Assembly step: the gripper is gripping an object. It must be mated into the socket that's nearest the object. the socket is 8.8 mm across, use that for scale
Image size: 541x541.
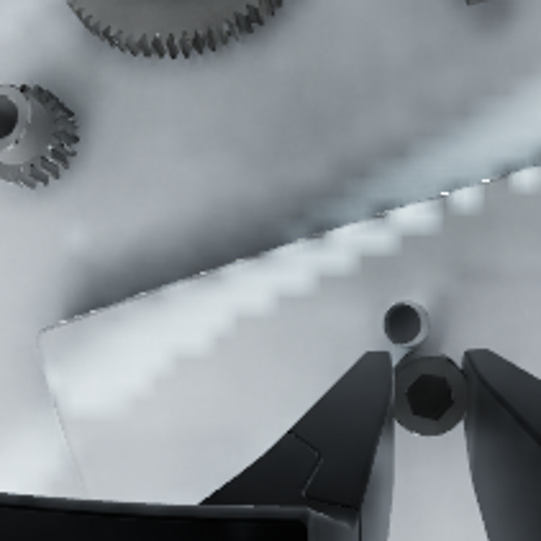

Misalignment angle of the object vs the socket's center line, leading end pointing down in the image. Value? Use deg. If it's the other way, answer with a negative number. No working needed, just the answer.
-5
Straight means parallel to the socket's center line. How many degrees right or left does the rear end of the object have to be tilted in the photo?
2° right.
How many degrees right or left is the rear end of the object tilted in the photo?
2° left.
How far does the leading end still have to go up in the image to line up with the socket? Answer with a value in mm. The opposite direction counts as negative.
9.3
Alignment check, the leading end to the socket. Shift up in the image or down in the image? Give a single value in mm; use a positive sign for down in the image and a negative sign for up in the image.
-9.3
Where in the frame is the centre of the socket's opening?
(406, 323)
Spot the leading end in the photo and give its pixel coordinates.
(417, 370)
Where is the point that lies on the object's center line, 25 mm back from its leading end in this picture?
(428, 393)
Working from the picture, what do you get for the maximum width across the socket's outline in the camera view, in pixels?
46 px
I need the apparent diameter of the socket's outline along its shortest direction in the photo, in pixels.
45 px
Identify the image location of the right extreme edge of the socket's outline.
(429, 323)
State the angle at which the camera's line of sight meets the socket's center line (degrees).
6°
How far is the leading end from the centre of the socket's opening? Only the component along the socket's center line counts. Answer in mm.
Hard to tell when looking along the axis: probably 0 to 9 mm. A side view would settle it.
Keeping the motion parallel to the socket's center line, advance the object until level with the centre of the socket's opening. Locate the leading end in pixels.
(417, 370)
